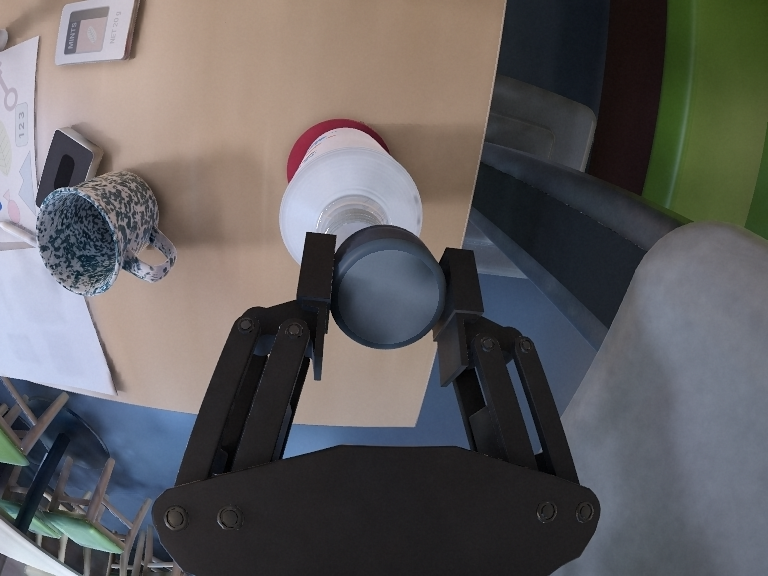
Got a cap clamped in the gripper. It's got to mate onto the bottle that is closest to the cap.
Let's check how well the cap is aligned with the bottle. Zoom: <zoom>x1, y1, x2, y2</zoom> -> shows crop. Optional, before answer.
<zoom>250, 150, 480, 380</zoom>
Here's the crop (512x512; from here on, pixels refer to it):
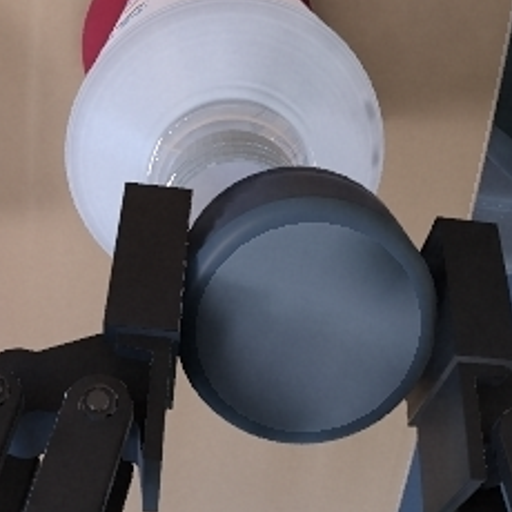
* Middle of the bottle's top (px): (236, 226)
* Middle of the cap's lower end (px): (294, 280)
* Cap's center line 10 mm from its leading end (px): (302, 308)
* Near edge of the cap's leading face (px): (273, 167)
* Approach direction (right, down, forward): [-0.12, -0.47, 0.87]
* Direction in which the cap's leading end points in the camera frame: [-0.10, -0.36, 0.93]
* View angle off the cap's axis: 20°
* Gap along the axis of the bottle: 28.9 mm
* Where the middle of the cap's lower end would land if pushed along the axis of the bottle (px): (273, 202)
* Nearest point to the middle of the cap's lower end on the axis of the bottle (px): (248, 310)
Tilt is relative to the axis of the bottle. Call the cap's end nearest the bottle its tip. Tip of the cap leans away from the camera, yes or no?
Yes
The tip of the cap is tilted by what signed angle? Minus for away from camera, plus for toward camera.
-7°
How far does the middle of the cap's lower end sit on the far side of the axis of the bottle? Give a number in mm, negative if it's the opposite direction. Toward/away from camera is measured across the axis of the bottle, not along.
-3.0
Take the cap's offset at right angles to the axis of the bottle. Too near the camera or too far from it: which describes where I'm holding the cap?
Too near the camera.
